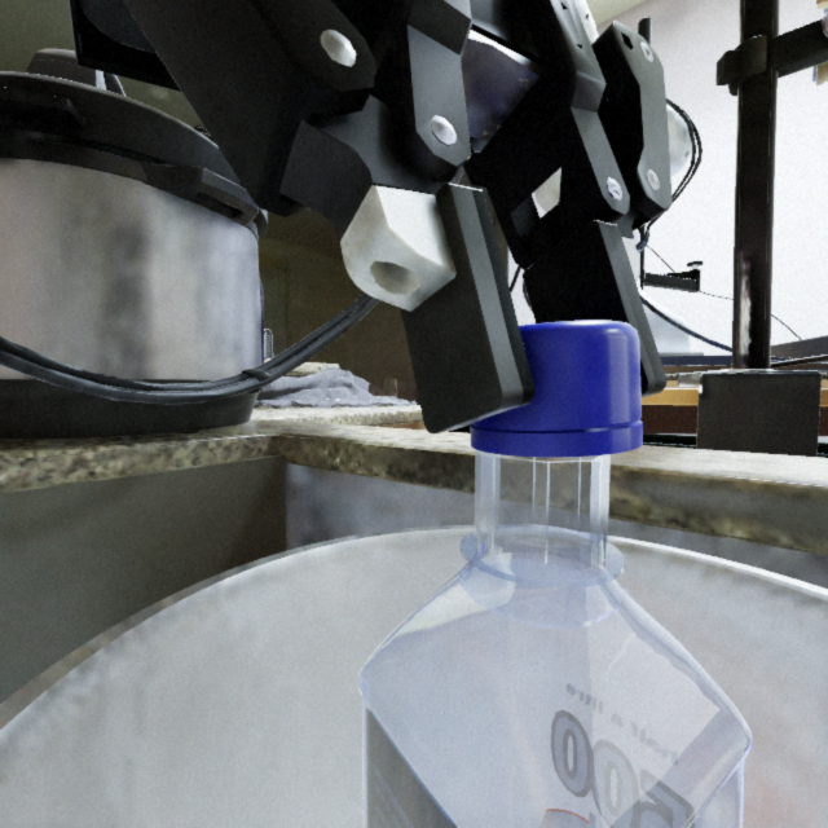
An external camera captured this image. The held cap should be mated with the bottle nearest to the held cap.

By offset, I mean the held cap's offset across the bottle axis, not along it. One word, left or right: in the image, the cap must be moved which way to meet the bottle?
left

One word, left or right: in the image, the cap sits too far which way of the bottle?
right

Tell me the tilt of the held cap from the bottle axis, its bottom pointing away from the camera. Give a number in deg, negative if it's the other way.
2

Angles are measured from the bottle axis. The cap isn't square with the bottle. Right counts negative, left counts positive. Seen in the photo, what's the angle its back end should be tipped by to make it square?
-3°
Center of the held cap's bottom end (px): (551, 442)
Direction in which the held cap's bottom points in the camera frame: [0.06, 1.00, 0.08]
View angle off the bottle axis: 82 degrees
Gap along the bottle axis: 2 mm
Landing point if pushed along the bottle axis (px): (551, 453)
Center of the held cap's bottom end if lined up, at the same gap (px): (541, 440)
